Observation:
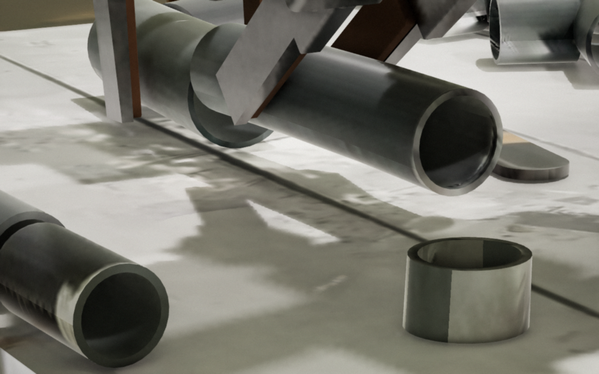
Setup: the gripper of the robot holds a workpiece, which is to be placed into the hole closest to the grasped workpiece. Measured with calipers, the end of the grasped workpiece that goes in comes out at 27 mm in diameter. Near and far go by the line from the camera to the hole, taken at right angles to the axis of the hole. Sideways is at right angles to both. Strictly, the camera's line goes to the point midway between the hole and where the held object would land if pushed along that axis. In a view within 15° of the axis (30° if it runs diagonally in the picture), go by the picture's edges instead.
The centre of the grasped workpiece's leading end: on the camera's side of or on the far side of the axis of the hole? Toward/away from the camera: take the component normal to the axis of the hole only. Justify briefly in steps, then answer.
Leading end at (230, 68), hole at (239, 94)
Gap along the axis ≈ 2.8 mm
Pushed straight in, it lands at (227, 66)
Its miss has a component of 23.3 px towards the camera
Scale that way ≈ 3.09 px/mm
Offset = 23.3 / 3.09 = 7.5 mm
=> Camera's side

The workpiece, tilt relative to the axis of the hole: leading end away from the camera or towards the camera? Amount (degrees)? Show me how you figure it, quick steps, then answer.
Leading end at (230, 68)
50 mm back along its center line: (318, 96)
If it were straight, that would be at (296, 100)
The difference has a component of 18.9 px away from the camera
At about 3.31 px/mm, that's 18.9 / 3.31 = 5.7 mm
Its back end leans asin(5.7 / 50) = 7° that way, so its leading end points towards the camera
=> Towards, 7°

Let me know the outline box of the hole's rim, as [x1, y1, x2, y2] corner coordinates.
[193, 45, 284, 141]

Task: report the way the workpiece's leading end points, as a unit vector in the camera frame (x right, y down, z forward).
[-0.51, -0.21, 0.83]

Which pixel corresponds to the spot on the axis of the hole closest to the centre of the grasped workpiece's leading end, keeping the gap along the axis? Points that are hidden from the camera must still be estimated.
(242, 95)

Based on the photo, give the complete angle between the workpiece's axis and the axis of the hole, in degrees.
8°
